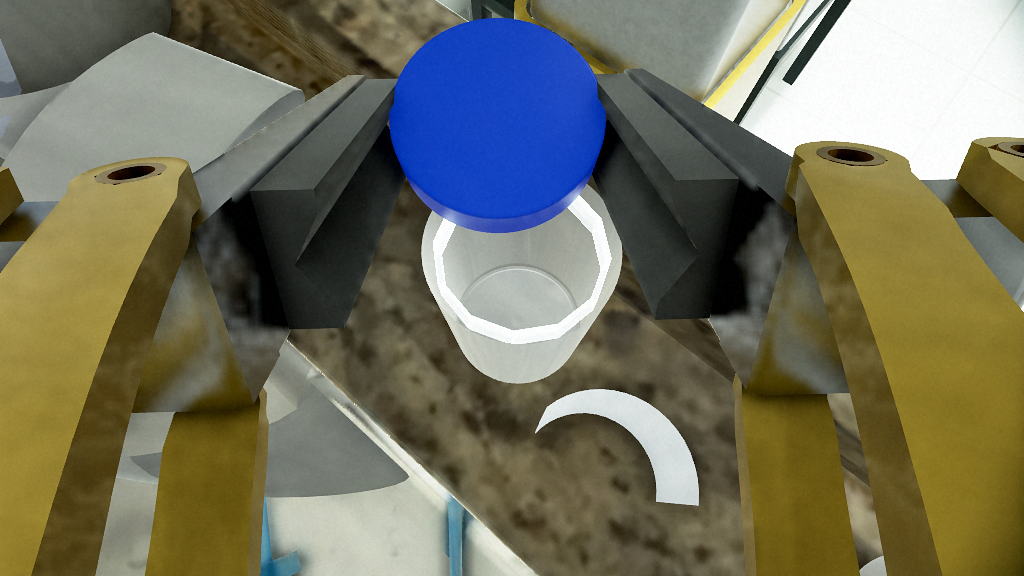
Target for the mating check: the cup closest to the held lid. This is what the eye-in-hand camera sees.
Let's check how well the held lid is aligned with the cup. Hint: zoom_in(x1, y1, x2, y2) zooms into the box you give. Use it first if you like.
zoom_in(310, 0, 770, 460)
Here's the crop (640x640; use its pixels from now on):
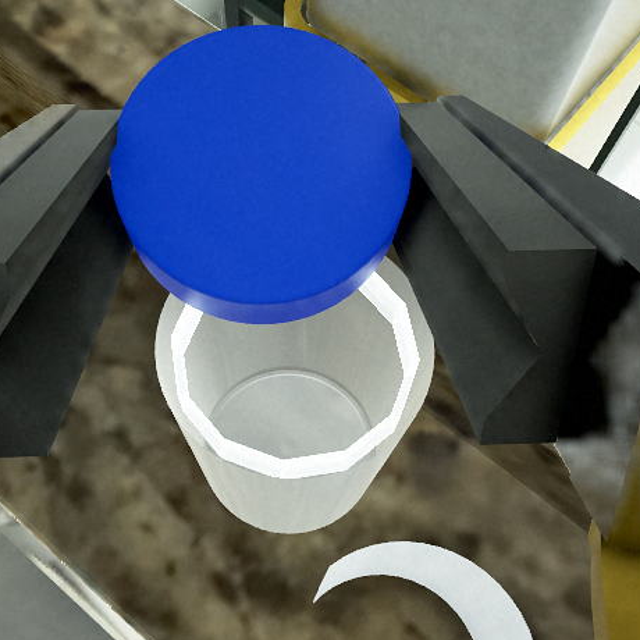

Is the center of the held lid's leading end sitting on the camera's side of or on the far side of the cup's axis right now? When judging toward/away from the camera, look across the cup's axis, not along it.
far side

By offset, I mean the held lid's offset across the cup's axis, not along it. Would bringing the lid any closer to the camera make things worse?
No

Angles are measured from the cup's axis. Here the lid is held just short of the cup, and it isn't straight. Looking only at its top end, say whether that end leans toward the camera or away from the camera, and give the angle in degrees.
Toward the camera, 10°

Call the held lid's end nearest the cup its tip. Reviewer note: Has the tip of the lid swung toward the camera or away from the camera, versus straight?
The tip has swung 10° away from the camera.

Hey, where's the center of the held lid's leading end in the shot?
[262, 189]

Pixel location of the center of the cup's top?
[294, 348]

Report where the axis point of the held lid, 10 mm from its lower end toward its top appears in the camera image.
[260, 158]

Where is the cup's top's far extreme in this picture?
[294, 241]

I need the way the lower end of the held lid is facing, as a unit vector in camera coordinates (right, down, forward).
[-0.01, 0.18, 0.98]

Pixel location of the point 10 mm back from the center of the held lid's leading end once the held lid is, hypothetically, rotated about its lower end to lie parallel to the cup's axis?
[261, 148]

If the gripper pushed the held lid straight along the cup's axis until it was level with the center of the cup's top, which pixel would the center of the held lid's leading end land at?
[262, 212]

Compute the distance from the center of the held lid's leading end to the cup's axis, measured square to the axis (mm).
26.0 mm
